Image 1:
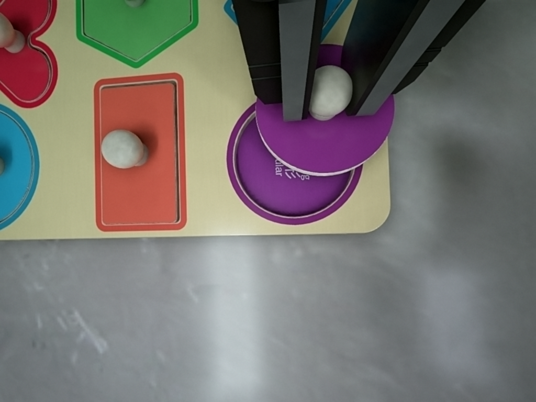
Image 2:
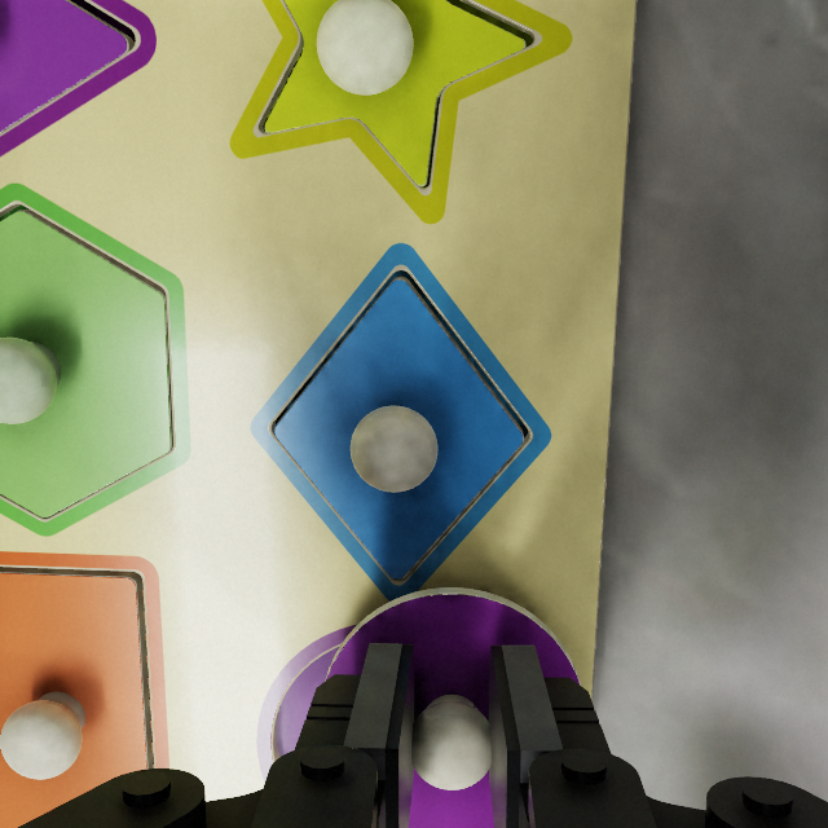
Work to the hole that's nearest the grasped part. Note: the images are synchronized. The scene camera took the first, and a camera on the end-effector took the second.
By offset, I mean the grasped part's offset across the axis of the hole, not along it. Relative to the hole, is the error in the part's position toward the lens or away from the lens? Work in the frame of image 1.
Away from the lens
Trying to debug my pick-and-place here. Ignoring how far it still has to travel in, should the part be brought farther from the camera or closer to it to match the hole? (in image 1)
Closer
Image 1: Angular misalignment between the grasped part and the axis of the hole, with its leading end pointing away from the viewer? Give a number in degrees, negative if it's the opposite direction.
-5
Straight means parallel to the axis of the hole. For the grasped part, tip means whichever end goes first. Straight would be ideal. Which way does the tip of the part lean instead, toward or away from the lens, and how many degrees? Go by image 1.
Toward the lens, 5°
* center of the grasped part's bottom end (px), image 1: [321, 111]
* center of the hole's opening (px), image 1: [293, 156]
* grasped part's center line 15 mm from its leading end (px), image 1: [330, 82]
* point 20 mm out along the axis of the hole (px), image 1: [294, 141]
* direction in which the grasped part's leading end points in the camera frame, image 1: [0.08, 0.11, 0.99]
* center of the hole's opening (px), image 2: [396, 750]
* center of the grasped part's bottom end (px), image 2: [452, 712]
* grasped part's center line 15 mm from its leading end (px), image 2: [451, 758]
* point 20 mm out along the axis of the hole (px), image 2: [386, 825]
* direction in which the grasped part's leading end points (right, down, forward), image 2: [0.05, -0.16, 0.99]
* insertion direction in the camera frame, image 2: [0.06, -0.25, 0.97]
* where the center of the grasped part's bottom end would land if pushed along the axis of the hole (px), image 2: [453, 687]
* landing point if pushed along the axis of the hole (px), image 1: [318, 120]
